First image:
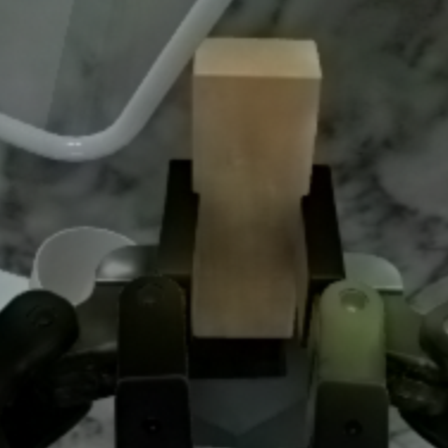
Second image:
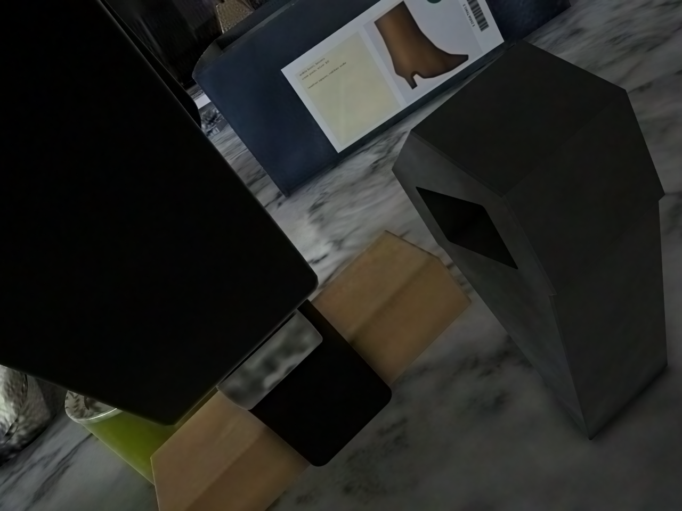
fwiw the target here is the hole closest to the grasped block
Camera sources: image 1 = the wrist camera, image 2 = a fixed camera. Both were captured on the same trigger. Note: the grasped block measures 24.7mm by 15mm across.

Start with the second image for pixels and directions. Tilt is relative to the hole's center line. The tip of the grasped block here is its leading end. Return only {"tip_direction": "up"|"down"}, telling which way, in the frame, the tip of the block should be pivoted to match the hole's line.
{"tip_direction": "down"}

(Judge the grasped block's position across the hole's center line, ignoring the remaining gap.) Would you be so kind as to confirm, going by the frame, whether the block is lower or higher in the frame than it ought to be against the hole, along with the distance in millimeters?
Lower, 1.0 mm

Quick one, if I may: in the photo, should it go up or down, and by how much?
Up, 1.0 mm

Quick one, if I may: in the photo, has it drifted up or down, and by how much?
Down, 1.0 mm

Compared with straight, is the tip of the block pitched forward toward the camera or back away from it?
The tip is pitched forward toward the camera.

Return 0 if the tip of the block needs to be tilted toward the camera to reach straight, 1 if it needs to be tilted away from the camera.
1

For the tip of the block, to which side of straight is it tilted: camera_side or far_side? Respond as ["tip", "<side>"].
["tip", "camera_side"]

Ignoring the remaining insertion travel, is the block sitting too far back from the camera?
Yes.

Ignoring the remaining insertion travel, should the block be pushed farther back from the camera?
No.

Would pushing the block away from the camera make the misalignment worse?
Yes
